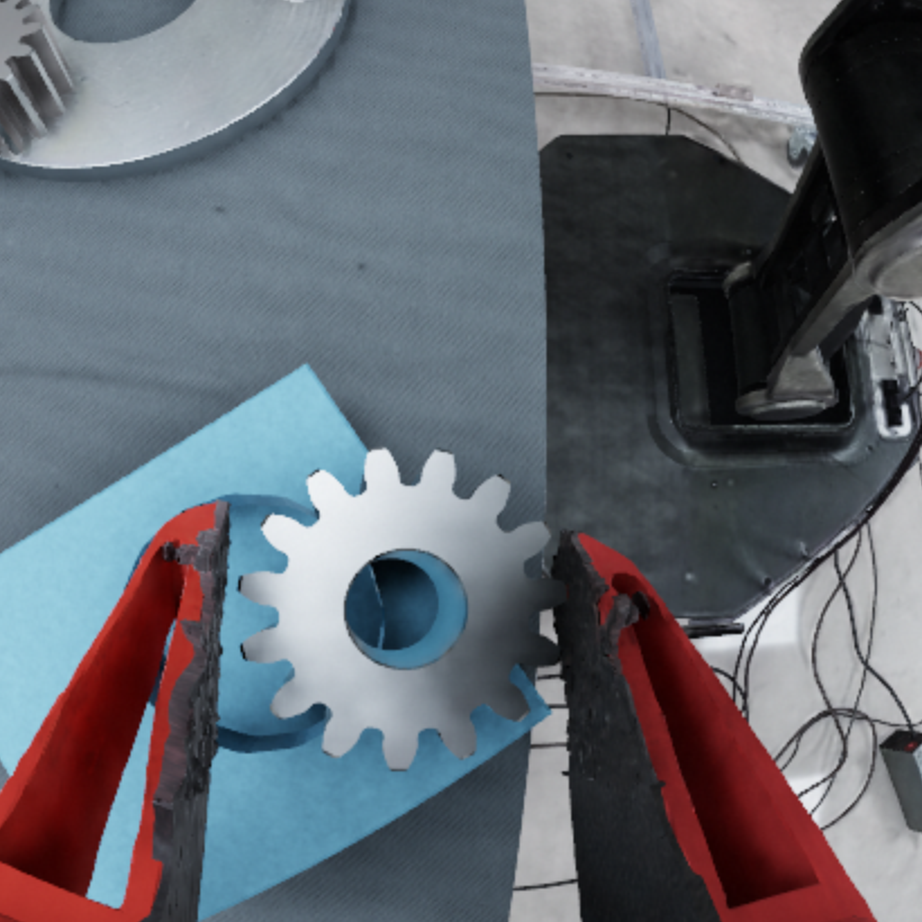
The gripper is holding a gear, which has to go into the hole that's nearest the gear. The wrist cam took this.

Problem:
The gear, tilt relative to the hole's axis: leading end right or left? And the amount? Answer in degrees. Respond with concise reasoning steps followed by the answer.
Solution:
Leading end at [391, 604]
20 mm back along its center line: [402, 608]
If it were straight, that would be at [398, 607]
The difference has a component of 4.0 px right
At about 7.6 px/mm, that's 4.0 / 7.6 = 0.5 mm
Its rear end leans asin(0.5 / 20) = 1° that way, so its leading end points left
Final answer: left, 1 deg

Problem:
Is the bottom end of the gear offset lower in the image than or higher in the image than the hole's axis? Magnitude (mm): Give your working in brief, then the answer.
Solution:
Leading end at [391, 604], hole at [249, 624]
Gap along the axis ≈ 3.2 mm
Pushed straight in, it lands at [390, 604]
Its miss has a component of 21.0 px up in the image
Scale that way ≈ 5.98 px/mm
Offset = 21.0 / 5.98 = 3.5 mm
Final answer: higher, 3.5 mm

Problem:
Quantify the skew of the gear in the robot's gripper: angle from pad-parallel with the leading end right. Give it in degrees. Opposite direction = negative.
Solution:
0

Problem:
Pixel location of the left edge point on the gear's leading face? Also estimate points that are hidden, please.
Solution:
[257, 603]

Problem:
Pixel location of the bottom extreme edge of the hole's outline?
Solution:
[248, 753]

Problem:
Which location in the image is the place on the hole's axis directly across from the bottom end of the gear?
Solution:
[246, 624]

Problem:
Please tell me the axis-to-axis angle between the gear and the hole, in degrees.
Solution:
2 deg
